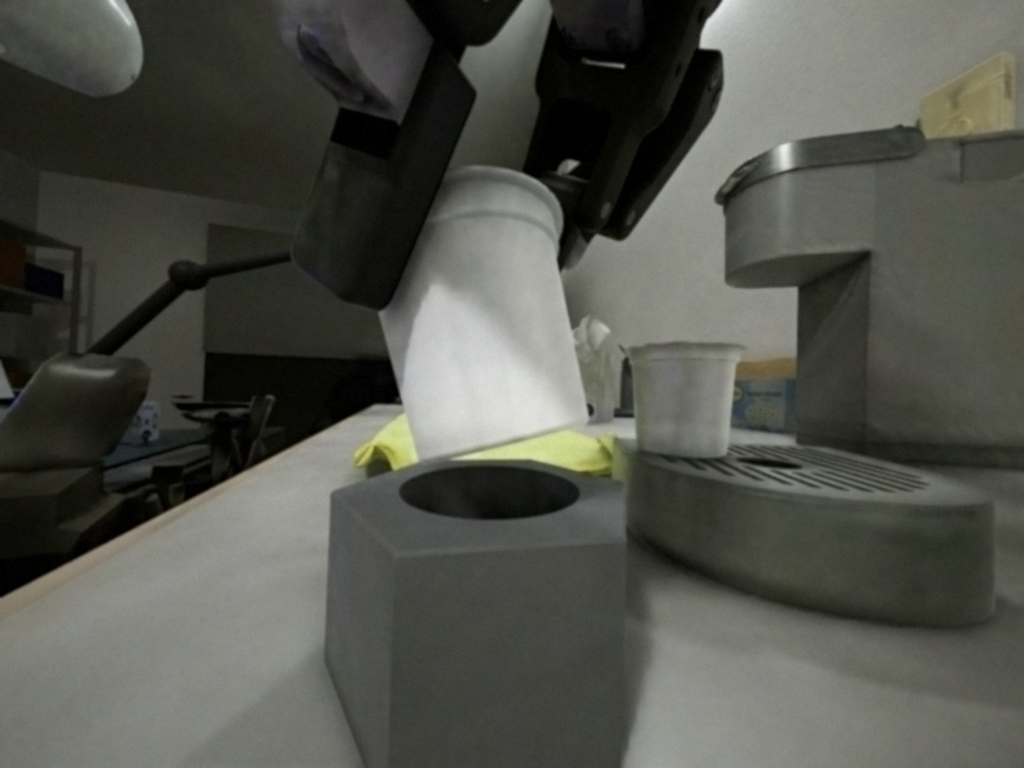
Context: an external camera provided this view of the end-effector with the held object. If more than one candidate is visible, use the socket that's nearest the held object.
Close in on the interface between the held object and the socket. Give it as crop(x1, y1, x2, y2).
crop(200, 80, 790, 670)
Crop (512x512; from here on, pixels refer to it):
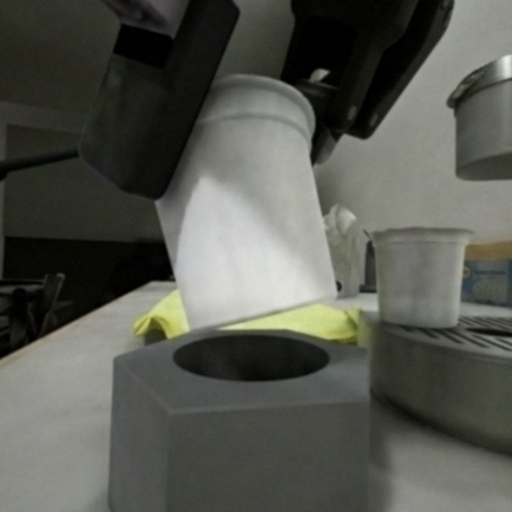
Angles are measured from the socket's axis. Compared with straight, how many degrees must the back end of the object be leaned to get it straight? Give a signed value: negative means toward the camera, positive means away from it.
-8.5°
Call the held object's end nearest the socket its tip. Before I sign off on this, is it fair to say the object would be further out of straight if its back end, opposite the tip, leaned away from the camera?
Yes
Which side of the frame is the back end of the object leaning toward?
Left
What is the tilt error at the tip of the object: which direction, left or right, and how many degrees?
Right, 15.0°
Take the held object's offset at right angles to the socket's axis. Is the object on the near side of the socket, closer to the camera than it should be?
Yes
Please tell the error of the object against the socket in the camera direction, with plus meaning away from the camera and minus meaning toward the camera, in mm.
-5.0 mm
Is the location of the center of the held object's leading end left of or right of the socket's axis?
right
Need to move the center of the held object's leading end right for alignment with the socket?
no
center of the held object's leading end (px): [265, 315]
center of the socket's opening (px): [252, 352]
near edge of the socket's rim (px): [249, 381]
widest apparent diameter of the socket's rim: 157 px
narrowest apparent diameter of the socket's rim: 47 px
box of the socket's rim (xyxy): [172, 334, 329, 381]
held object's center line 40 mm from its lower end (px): [230, 166]
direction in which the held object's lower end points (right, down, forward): [0.24, 0.96, -0.15]
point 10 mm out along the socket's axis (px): [253, 313]
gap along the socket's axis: 10.3 mm
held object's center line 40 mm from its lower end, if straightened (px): [270, 153]
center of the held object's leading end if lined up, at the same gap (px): [253, 312]
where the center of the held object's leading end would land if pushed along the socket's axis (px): [264, 358]
